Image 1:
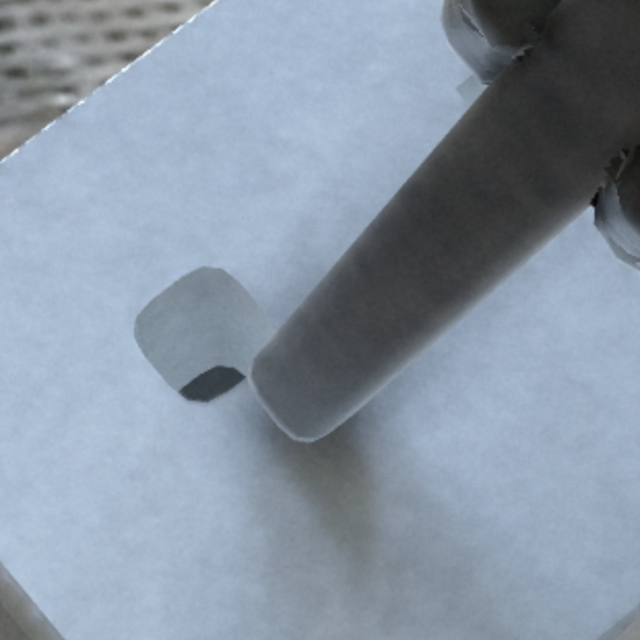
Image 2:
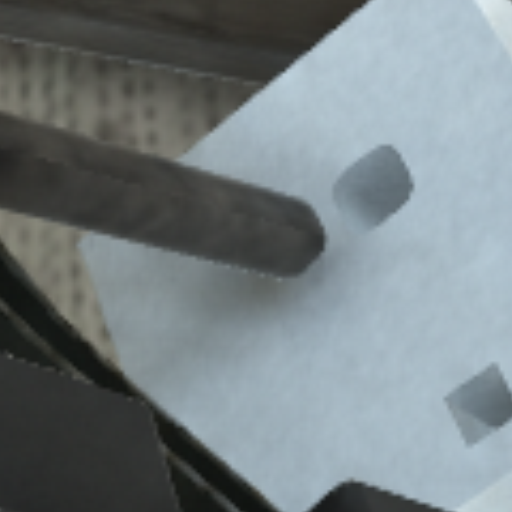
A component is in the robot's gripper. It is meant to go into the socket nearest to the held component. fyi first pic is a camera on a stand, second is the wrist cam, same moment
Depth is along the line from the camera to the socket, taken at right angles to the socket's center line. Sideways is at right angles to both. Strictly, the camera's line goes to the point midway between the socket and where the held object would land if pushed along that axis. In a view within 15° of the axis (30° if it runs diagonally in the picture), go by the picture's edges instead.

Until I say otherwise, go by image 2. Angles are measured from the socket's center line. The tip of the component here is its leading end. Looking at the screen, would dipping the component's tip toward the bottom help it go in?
Yes
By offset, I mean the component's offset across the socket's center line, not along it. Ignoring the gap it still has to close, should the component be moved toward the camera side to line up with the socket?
Yes
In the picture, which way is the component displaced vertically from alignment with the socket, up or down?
Down
